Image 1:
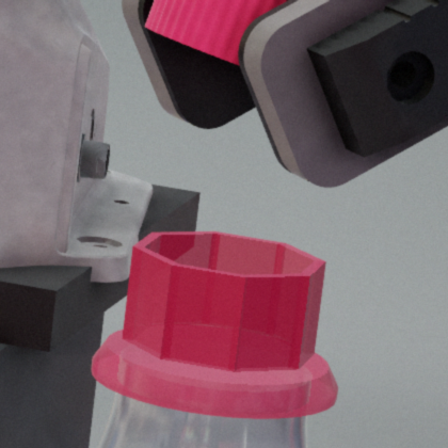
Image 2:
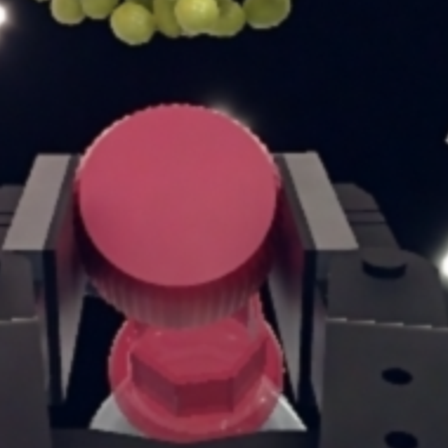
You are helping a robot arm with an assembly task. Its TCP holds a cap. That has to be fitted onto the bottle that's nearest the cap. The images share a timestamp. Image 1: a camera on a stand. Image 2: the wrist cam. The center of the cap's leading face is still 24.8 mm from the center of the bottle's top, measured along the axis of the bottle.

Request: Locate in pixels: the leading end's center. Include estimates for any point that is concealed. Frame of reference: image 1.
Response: [257, 68]
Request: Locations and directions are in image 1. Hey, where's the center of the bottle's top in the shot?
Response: [229, 253]
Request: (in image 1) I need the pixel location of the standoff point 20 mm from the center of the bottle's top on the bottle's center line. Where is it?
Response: [248, 101]
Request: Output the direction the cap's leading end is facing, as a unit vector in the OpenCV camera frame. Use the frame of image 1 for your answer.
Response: [-0.34, 0.93, 0.12]
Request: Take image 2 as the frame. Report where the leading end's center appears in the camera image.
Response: [177, 232]
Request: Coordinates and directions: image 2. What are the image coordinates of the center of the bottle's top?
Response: [194, 319]
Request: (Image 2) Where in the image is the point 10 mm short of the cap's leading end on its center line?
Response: [177, 208]
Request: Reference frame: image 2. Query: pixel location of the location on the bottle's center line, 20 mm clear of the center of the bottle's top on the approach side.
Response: [193, 252]
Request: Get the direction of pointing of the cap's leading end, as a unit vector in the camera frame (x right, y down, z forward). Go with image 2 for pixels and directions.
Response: [0.05, 0.41, 0.91]
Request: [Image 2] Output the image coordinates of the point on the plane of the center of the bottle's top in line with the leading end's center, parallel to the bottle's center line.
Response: [180, 317]
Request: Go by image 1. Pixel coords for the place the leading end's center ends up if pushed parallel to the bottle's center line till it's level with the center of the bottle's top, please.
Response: [234, 258]
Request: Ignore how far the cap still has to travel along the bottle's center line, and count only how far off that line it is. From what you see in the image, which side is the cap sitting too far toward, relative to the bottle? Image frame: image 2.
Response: The left
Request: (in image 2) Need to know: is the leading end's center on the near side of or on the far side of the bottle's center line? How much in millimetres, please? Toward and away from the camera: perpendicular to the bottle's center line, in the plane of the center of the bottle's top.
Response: far side, 0.5 mm
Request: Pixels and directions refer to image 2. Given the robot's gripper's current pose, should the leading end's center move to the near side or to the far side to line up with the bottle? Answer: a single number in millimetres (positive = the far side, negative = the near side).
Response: -0.5
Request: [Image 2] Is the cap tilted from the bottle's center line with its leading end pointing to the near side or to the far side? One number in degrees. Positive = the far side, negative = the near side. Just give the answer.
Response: 15
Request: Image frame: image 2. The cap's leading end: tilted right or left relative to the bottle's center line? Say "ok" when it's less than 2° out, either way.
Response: ok
